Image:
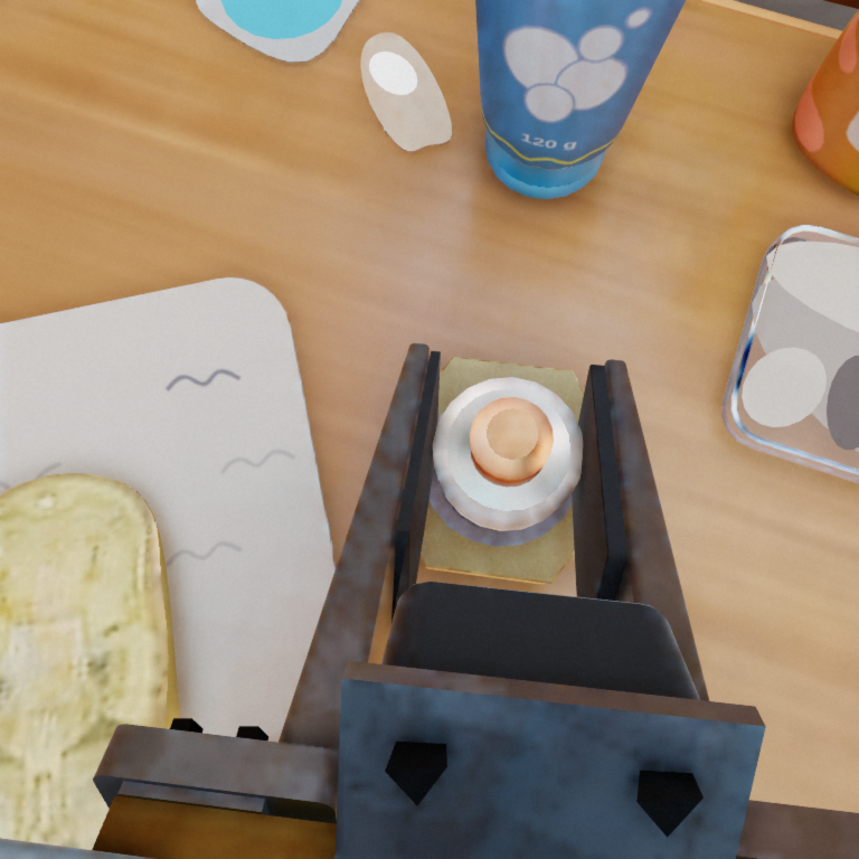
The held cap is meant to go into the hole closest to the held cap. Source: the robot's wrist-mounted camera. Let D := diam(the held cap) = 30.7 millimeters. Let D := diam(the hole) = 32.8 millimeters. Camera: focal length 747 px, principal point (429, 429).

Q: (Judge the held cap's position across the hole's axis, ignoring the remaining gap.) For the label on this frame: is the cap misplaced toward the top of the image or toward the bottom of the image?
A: Bottom

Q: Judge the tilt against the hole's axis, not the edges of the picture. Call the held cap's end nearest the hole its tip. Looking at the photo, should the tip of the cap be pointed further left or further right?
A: It should be pointed further left.
